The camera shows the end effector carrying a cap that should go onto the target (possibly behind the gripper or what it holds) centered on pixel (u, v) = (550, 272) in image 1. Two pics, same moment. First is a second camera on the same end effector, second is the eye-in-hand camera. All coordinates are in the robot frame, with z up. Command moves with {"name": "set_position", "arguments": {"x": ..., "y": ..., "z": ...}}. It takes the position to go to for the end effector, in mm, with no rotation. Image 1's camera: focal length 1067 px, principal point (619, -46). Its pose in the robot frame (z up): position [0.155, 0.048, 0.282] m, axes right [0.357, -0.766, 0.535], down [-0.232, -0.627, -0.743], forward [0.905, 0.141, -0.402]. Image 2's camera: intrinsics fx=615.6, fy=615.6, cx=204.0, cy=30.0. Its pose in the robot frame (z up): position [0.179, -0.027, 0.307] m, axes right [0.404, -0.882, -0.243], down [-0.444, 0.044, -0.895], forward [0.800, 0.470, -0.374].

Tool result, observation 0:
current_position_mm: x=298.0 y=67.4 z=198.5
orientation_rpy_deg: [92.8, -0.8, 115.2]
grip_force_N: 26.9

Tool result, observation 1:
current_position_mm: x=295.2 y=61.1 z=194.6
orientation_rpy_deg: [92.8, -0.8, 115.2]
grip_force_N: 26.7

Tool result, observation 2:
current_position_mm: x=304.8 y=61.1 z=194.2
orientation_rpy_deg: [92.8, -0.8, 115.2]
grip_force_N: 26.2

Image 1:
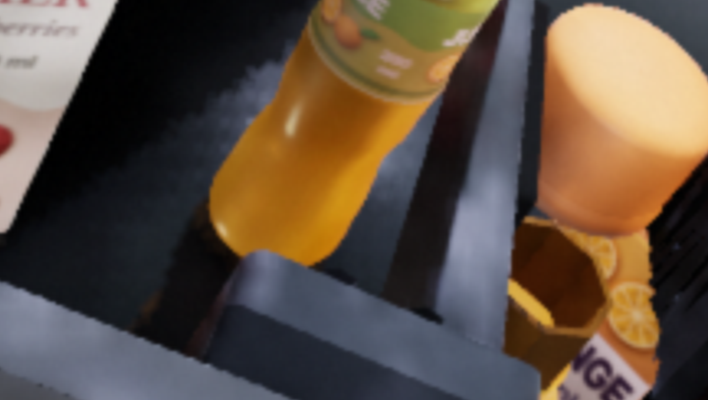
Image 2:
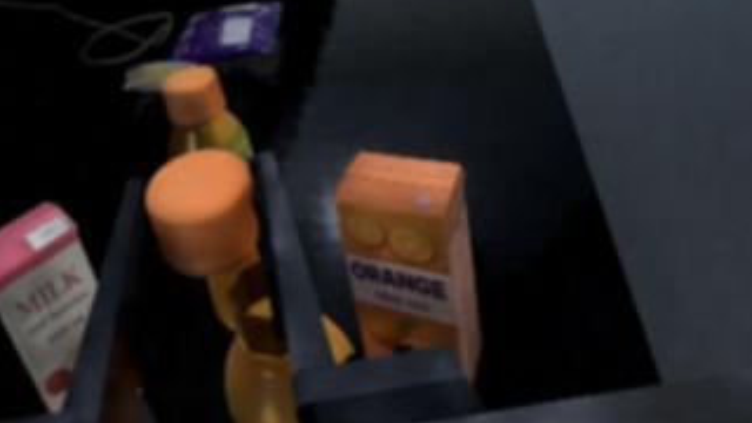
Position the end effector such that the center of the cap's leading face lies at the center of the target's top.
{"name": "set_position", "arguments": {"x": 311.3, "y": 52.8, "z": 168.4}}
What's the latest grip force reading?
26.2 N
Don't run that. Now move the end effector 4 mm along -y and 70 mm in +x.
{"name": "set_position", "arguments": {"x": 374.8, "y": 57.1, "z": 194.2}}
